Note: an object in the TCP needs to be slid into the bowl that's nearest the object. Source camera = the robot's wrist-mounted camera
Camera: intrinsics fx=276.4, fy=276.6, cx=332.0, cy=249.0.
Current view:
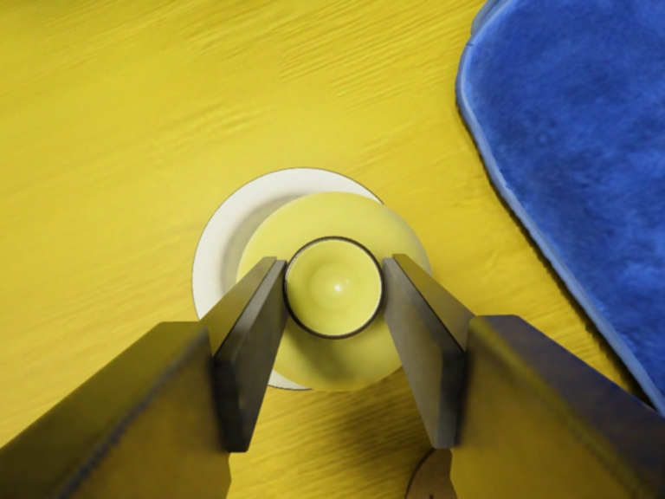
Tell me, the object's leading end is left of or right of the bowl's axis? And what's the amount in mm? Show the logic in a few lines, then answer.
Leading end at (334, 286), bowl at (298, 273)
Gap along the axis ≈ 4.4 mm
Pushed straight in, it lands at (335, 286)
Its miss has a component of 36.5 px right
Scale that way ≈ 2.45 px/mm
Offset = 36.5 / 2.45 = 14.9 mm
Answer: 14.9 mm right
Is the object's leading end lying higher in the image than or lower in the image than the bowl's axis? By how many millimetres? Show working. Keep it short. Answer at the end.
Leading end at (334, 286), bowl at (298, 273)
Gap along the axis ≈ 4.4 mm
Pushed straight in, it lands at (335, 286)
Its miss has a component of 13.5 px down in the image
Scale that way ≈ 2.48 px/mm
Offset = 13.5 / 2.48 = 5.4 mm
Answer: 5.4 mm lower
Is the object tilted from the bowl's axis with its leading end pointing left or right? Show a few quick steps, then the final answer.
Leading end at (334, 286)
30 mm back along its center line: (333, 286)
If it were straight, that would be at (326, 286)
The difference has a component of 6.9 px right
At about 3.57 px/mm, that's 6.9 / 3.57 = 1.9 mm
Its back end leans asin(1.9 / 30) = 4° that way, so its leading end points left
Answer: Left
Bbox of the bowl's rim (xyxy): [197, 172, 405, 384]
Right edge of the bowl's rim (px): (406, 272)
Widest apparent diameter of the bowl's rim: 213 px
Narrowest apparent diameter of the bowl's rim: 205 px
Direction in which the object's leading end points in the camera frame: [0.01, 0.13, 0.99]
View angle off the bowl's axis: 12°
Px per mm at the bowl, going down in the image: 2.5
